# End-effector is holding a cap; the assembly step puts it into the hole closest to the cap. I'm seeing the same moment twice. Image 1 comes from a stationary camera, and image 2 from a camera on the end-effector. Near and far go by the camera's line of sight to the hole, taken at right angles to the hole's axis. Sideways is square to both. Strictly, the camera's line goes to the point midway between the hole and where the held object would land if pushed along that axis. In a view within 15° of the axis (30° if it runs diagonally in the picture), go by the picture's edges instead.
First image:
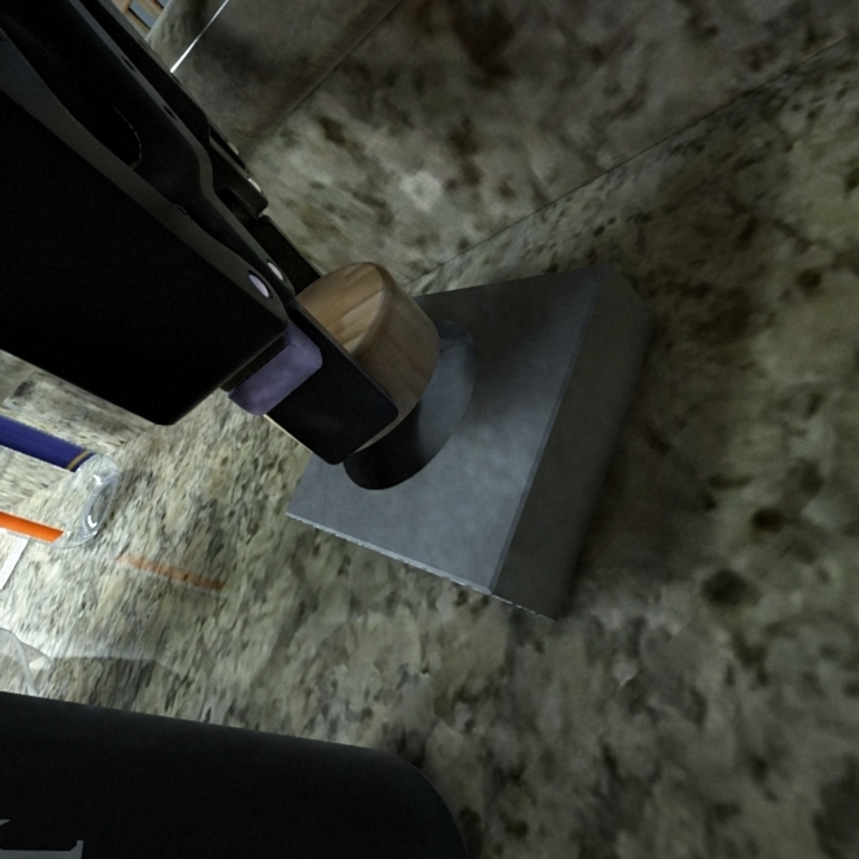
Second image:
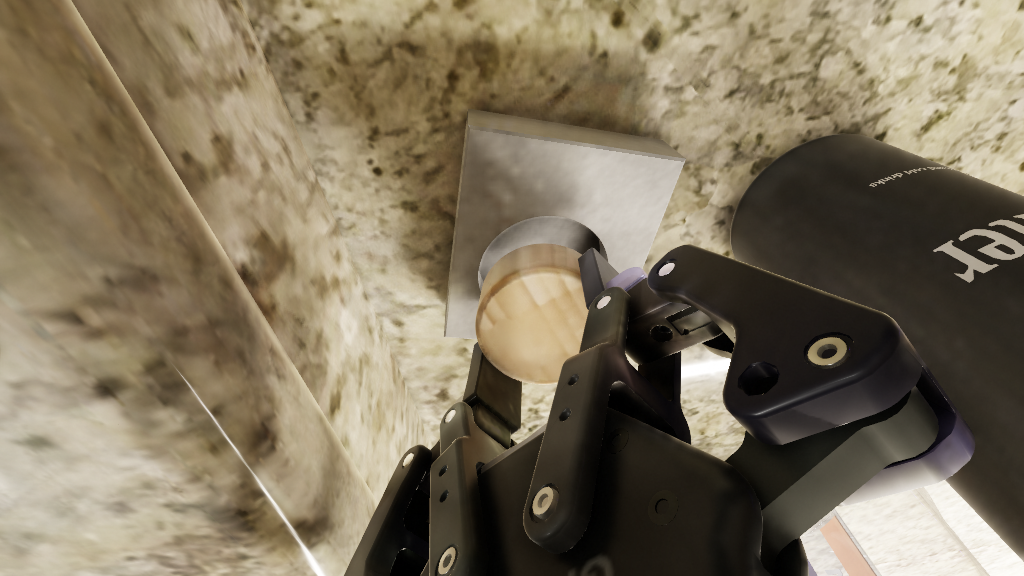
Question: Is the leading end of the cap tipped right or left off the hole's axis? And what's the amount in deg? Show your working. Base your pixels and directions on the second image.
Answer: Leading end at (542, 300)
20 mm back along its center line: (544, 327)
If it were straight, that would be at (550, 332)
The difference has a component of 5.1 px left
At about 2.78 px/mm, that's 5.1 / 2.78 = 1.8 mm
Its tail end leans asin(1.8 / 20) = 5° that way, so its leading end points right
So: right, 5 degrees
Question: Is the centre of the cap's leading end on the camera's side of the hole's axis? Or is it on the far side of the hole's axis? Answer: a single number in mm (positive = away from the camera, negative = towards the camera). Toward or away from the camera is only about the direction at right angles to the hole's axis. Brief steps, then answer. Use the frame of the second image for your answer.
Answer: The second image: leading end at (542, 300), hole at (543, 275)
The first image: leading end at (367, 383), hole at (403, 401)
Let g be the gap along the axis, d the offset away from the second image's camera, and s the offset to the right in the second image
s ≈ -2.8 mm
In the second image it looks 9.3 mm out along the axis: 0.56 g + 0.83 d + 0.01 s = 9.3
In the first image it looks 11.2 mm out along the axis: 0.84 g + 0.41 d - 0.36 s = 11.2
Solving: g = 9.9 mm, d = 4.6 mm
So: 4.6
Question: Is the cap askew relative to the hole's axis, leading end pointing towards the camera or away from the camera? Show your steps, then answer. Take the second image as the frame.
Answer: Leading end at (542, 300)
20 mm back along its center line: (544, 327)
If it were straight, that would be at (550, 332)
The difference has a component of 6.0 px towards the camera
At about 2.1 px/mm, that's 6.0 / 2.1 = 2.9 mm
Its tail end leans asin(2.9 / 20) = 8° that way, so its leading end points away from the camera
So: away
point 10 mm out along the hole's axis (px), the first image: (377, 385)
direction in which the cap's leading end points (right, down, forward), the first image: [0.56, 0.54, 0.62]
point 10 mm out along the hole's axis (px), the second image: (547, 289)
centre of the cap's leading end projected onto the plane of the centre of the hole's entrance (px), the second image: (539, 286)
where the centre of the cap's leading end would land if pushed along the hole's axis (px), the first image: (393, 399)
